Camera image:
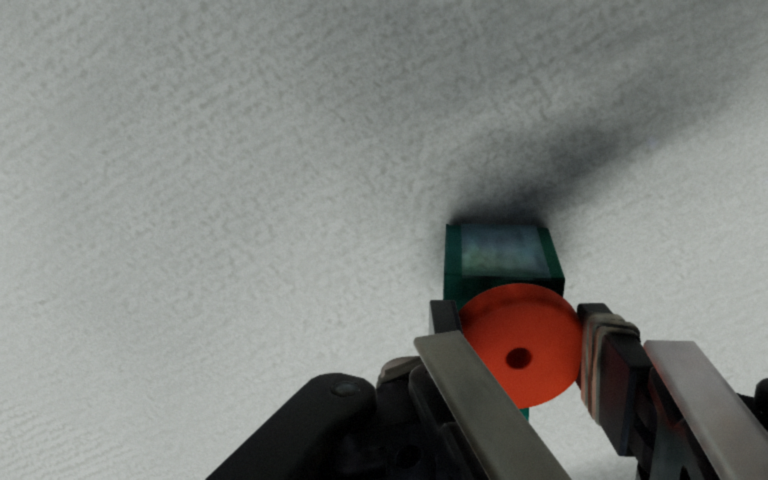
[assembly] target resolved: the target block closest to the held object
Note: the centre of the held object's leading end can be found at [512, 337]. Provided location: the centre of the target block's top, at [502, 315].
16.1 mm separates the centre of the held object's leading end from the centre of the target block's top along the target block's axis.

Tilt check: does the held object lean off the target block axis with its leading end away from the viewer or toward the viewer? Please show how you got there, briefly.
If it were straight, the held object would be seen about 33° from end-on
It's seen about 38° from end-on
Its rear end leans 38 - 33 = 5° away from the viewer, so its leading end points toward the viewer
=> toward
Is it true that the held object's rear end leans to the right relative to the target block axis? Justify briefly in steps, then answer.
Leading end at [512, 337]
10 mm back along its center line: [519, 360]
If it were straight, that would be at [515, 358]
The difference has a component of 4.3 px to the right
At about 3.93 px/mm, that's 4.3 / 3.93 = 1.1 mm
Its rear end leans asin(1.1 / 10) = 6° that way, so its leading end points to the left
=> yes
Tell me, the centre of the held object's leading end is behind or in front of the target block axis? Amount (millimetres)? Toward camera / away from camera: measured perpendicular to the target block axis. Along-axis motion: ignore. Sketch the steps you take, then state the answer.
Leading end at [512, 337], target block at [502, 315]
Gap along the axis ≈ 16.1 mm
Pushed straight on, it lands at [508, 308]
Its miss has a component of 6.5 px toward the viewer
Scale that way ≈ 2.92 px/mm
Offset = 6.5 / 2.92 = 2.2 mm
=> 2.2 mm in front
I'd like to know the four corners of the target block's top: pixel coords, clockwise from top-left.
[444, 274], [565, 278], [557, 354], [442, 349]
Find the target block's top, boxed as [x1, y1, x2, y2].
[442, 274, 565, 354]
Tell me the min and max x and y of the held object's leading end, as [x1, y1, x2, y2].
[446, 280, 578, 389]
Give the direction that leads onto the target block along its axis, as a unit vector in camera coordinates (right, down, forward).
[0.11, -0.41, 0.91]
